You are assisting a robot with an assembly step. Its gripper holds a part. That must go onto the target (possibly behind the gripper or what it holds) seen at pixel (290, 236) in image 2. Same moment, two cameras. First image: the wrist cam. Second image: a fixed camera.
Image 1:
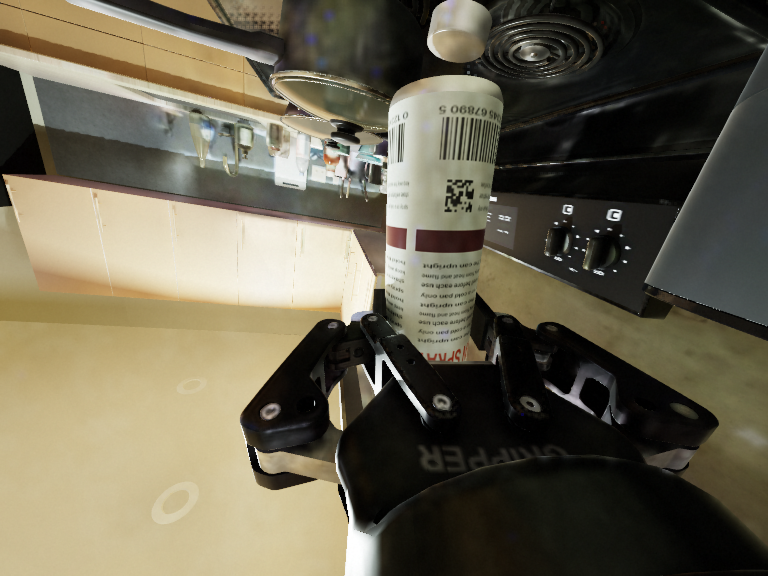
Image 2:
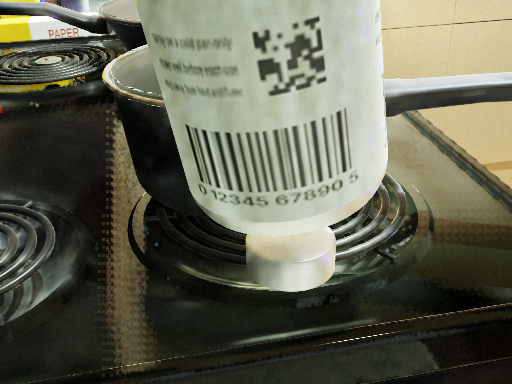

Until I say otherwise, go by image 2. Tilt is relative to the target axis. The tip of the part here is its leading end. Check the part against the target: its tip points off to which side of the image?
Right

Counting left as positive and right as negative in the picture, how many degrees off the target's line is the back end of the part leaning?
7.9°

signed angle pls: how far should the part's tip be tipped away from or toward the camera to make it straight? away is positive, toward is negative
-6.0°

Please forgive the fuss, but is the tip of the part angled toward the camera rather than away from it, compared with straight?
No
